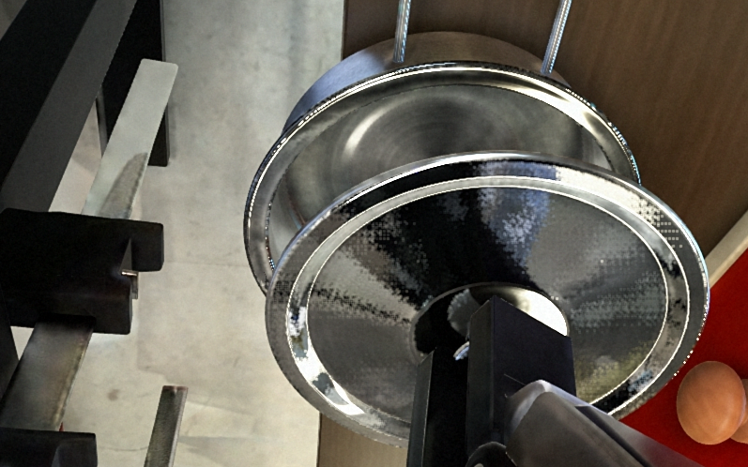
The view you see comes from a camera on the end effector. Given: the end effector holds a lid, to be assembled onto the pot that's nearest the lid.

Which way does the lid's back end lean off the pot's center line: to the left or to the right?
Left
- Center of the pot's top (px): (448, 242)
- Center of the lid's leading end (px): (487, 326)
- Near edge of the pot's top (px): (413, 66)
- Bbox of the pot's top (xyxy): [241, 63, 641, 370]
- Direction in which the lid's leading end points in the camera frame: [-0.05, -0.67, 0.74]
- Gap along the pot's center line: 29.6 mm
